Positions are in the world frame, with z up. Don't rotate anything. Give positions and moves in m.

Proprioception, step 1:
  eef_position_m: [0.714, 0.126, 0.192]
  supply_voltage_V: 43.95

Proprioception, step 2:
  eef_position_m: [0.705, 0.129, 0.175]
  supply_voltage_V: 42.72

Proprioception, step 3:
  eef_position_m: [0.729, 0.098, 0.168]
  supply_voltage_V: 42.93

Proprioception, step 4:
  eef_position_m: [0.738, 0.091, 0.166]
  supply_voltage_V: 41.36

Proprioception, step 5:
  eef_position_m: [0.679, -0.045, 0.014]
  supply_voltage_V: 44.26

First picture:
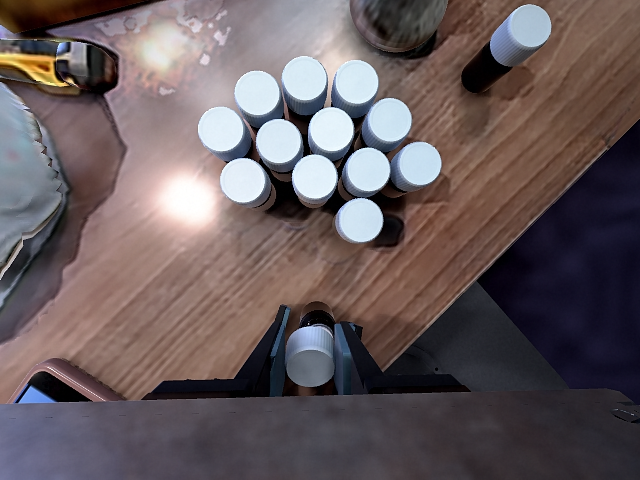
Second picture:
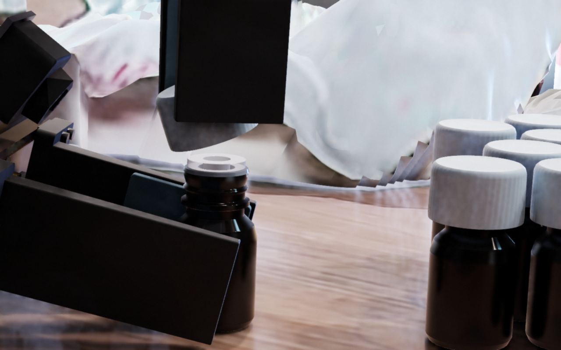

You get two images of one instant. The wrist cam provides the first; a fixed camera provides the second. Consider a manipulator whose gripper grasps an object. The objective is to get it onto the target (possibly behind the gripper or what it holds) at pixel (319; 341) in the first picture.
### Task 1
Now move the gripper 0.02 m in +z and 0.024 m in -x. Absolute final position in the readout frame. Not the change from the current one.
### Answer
[0.655, -0.045, 0.034]

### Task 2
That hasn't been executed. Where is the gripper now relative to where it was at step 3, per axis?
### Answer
[-0.050, -0.143, -0.154]
